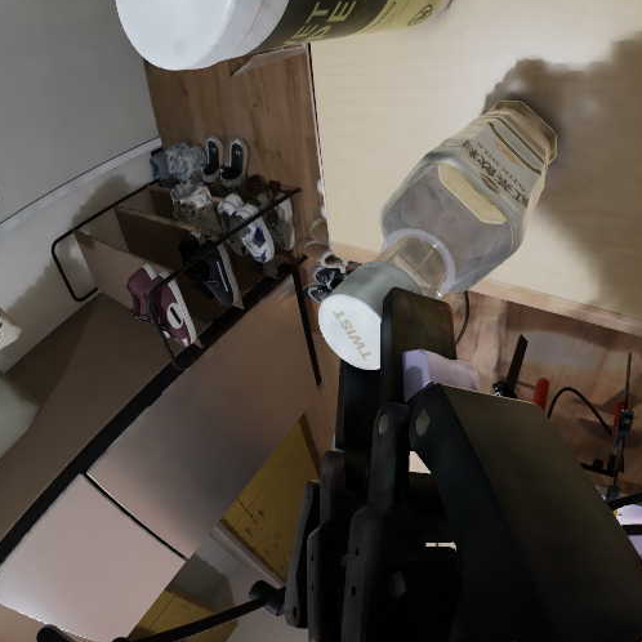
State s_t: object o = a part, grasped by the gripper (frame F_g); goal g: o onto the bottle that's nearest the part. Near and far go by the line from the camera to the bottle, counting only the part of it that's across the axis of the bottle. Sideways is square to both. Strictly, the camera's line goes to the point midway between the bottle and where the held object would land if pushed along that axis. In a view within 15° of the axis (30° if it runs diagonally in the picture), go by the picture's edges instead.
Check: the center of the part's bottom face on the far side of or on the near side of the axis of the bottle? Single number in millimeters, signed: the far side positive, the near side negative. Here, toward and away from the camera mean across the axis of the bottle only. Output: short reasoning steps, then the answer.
Leading end at (387, 301), bottle at (393, 294)
Gap along the axis ≈ 3.1 mm
Pushed straight on, it lands at (391, 296)
Its miss has a component of 3.3 px to the far side
Scale that way ≈ 1.96 px/mm
Offset = 3.3 / 1.96 = 1.7 mm
Answer: 1.7
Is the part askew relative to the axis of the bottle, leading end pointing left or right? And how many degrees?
Right, 5°
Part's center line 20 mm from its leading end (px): (356, 332)
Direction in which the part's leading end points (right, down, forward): [0.51, -0.50, 0.70]
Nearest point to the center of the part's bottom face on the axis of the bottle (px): (390, 299)
